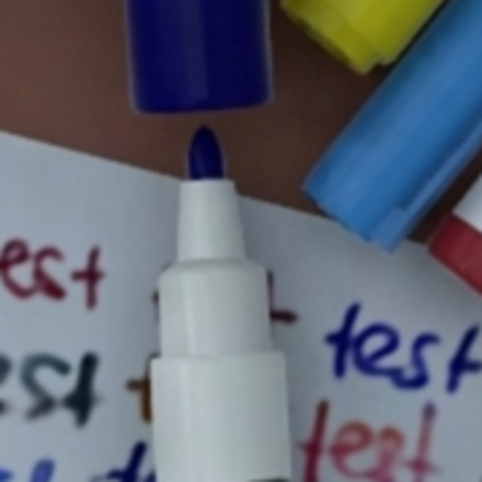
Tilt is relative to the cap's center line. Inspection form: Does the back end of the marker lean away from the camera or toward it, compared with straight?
The back end leans 13.7° toward the camera.
